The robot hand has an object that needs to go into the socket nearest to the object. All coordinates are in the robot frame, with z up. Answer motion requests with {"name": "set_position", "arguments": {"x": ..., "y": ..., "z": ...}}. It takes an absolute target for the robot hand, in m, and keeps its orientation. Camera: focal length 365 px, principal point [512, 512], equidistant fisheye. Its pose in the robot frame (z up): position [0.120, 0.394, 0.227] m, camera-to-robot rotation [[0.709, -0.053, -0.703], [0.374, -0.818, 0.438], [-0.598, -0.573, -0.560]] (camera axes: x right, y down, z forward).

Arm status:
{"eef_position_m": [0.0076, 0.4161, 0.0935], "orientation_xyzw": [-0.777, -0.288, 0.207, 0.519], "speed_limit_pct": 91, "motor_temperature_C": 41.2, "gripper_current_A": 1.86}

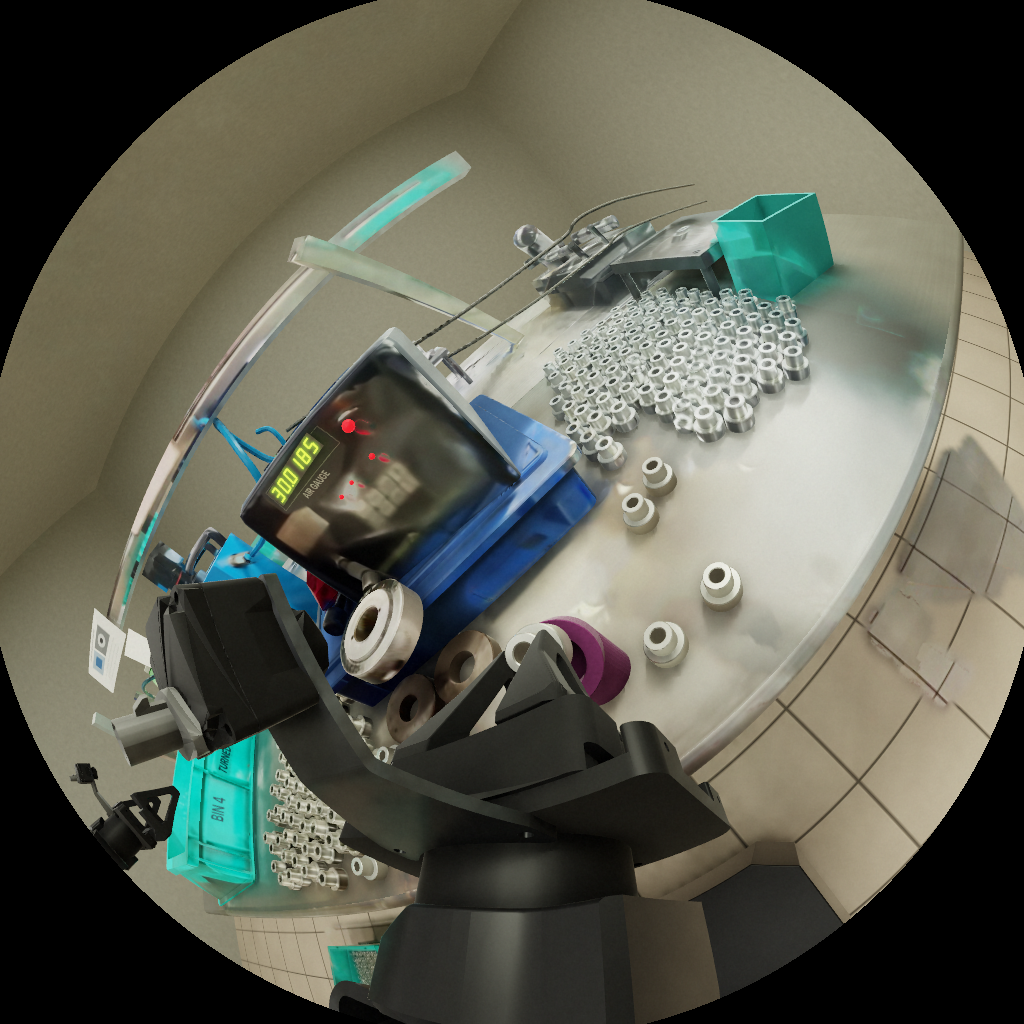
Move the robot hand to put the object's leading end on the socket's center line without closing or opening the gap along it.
{"name": "set_position", "arguments": {"x": 0.0125, "y": 0.4097, "z": 0.0878}}
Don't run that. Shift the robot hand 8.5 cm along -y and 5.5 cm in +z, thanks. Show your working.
Now at [0.0076, 0.4161, 0.0935]
Move by [0.0000, -0.0850, 0.0550]
x: 0.0076 + 0.0000 = 0.0076
y: 0.4161 - 0.0850 = 0.3311
z: 0.0935 + 0.0550 = 0.1485
Answer: {"name": "set_position", "arguments": {"x": 0.0076, "y": 0.3311, "z": 0.1485}}
